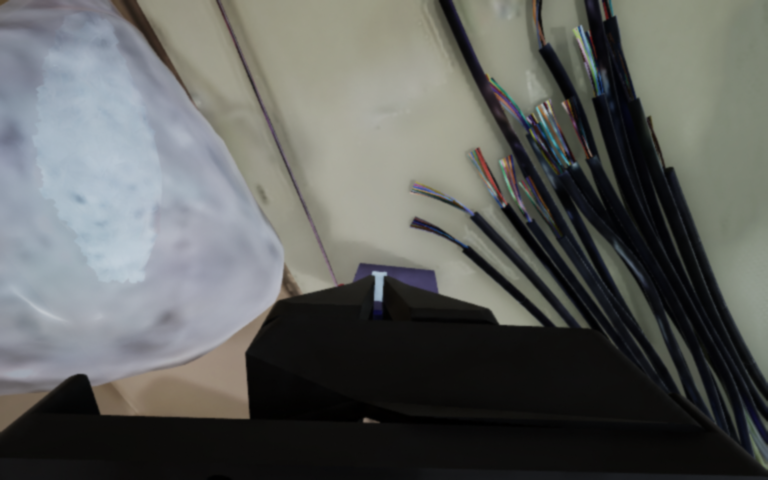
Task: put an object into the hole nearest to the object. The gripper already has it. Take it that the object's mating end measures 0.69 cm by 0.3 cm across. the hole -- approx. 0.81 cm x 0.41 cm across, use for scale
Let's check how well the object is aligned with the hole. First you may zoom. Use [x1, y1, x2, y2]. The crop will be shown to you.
[330, 240, 430, 340]
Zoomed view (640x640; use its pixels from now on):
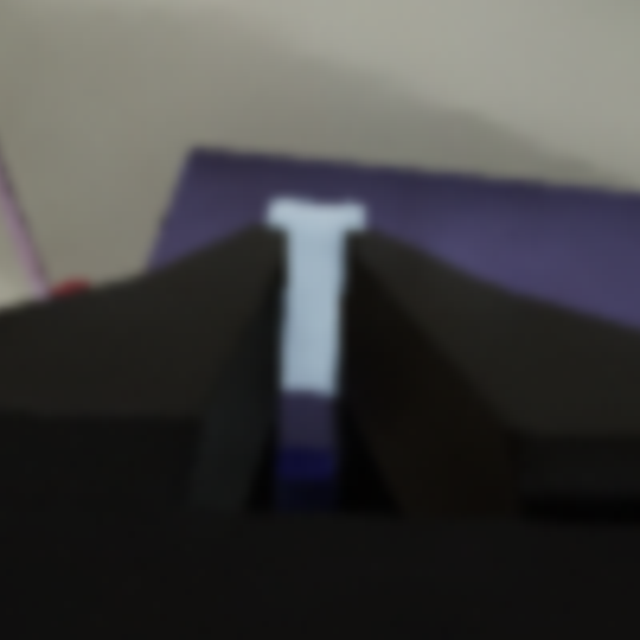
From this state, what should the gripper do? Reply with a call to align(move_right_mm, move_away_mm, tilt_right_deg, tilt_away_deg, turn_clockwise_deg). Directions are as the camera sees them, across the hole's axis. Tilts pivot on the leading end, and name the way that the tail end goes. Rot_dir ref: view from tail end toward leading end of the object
align(-1.8, -1.6, 0, 0, -1)
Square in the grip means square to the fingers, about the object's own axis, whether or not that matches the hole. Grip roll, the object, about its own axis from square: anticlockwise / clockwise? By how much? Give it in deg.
Unclear from this view: somewhere between 10 degrees clockwise and 19 degrees anticlockwise. I'd look again from closer, or from another side.
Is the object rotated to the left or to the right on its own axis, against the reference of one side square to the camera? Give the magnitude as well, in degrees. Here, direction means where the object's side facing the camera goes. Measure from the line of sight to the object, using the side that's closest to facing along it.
Can't tell exactly from this view: probably between 11 degrees left and 18 degrees right. A closer look or another angle would help.
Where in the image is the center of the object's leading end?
x=307, y=387
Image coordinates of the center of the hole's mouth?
x=276, y=460
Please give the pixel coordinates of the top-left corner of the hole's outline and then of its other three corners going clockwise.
x=224, y=438, x=334, y=450, x=330, y=481, x=217, y=469
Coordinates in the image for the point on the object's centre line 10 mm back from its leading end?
x=318, y=261
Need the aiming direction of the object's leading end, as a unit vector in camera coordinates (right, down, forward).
[-0.08, 0.95, 0.32]
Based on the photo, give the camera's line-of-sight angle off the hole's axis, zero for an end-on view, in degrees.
58
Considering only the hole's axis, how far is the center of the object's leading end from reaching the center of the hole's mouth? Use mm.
5.1 mm
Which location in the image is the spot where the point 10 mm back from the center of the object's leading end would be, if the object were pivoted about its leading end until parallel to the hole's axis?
x=317, y=261
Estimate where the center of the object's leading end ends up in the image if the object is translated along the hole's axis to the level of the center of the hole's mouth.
x=302, y=450
